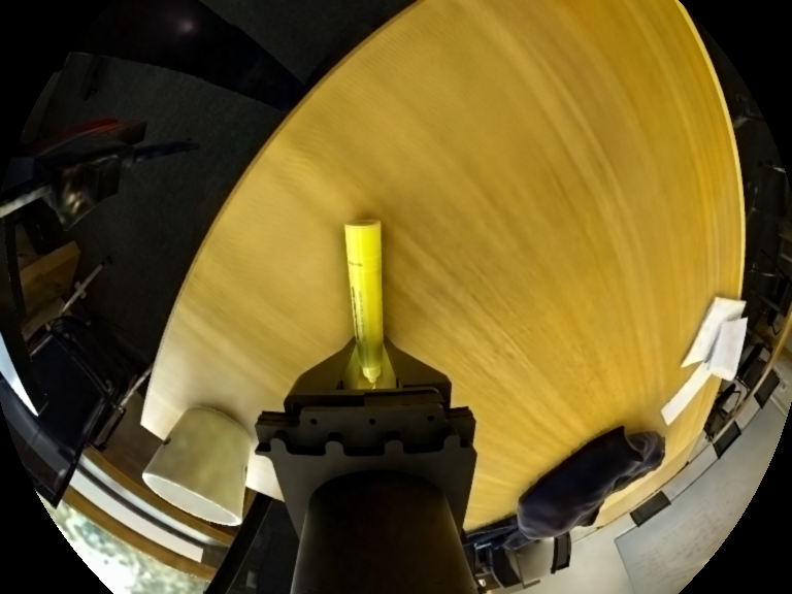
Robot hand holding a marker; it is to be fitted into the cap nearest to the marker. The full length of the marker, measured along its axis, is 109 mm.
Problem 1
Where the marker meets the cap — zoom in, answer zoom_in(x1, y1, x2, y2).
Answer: zoom_in(320, 320, 430, 430)
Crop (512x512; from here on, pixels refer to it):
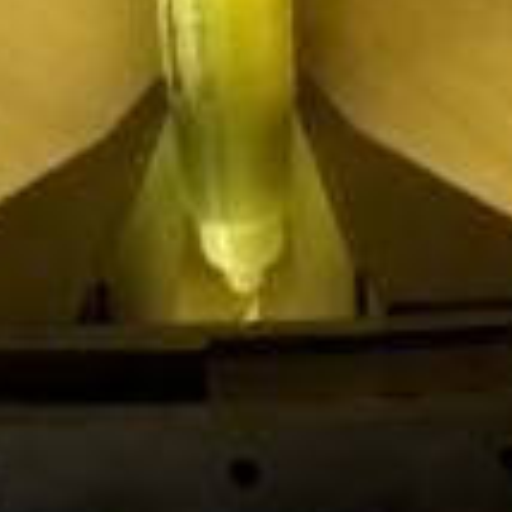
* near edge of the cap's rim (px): (206, 327)
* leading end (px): (246, 289)
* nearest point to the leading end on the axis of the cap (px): (203, 293)
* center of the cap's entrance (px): (204, 296)
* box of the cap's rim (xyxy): [162, 268, 246, 327]
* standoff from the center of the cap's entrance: 0.7 mm
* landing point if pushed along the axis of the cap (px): (246, 292)
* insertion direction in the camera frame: [0.01, 0.89, 0.46]
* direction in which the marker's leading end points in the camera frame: [0.01, 0.89, 0.45]
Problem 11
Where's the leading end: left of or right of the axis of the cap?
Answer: right
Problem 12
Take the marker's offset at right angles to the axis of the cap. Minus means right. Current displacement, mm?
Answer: -6.4 mm
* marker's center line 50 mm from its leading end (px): (223, 7)
